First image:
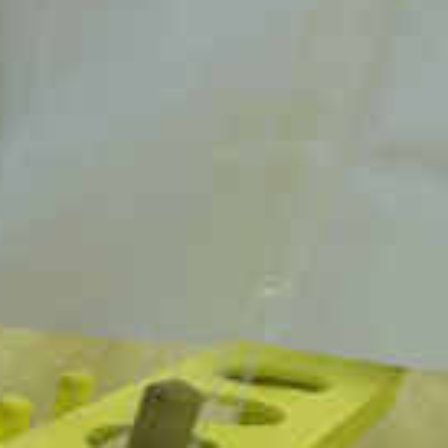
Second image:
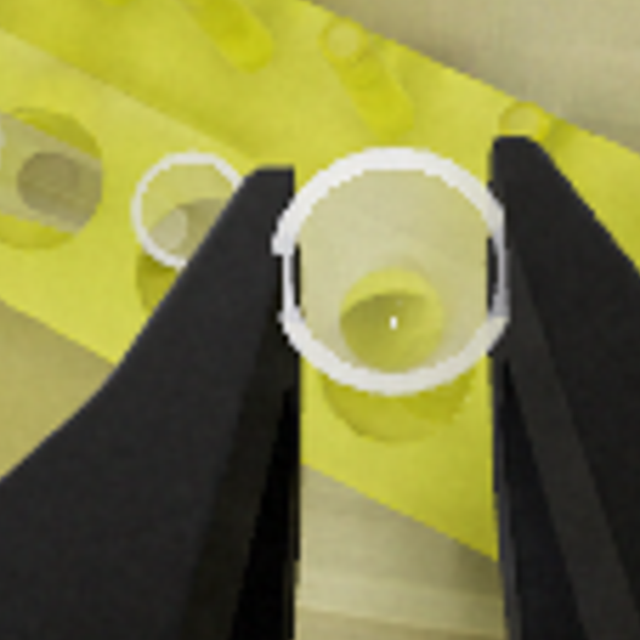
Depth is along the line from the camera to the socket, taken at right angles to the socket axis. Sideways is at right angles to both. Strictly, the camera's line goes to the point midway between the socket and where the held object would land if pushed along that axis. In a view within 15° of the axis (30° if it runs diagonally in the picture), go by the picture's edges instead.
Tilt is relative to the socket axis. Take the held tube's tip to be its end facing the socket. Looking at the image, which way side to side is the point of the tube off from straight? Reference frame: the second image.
Left

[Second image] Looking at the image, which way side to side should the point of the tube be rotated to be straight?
Right

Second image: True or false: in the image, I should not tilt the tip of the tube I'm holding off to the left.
True

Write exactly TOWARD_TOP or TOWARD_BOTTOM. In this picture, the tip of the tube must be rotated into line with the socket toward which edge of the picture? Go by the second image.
TOWARD_BOTTOM

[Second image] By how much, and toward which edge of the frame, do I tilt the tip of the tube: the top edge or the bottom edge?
2° toward the bottom edge

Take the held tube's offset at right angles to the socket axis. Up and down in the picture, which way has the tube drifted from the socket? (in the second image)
Up

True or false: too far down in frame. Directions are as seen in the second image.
False

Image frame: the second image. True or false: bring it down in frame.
True
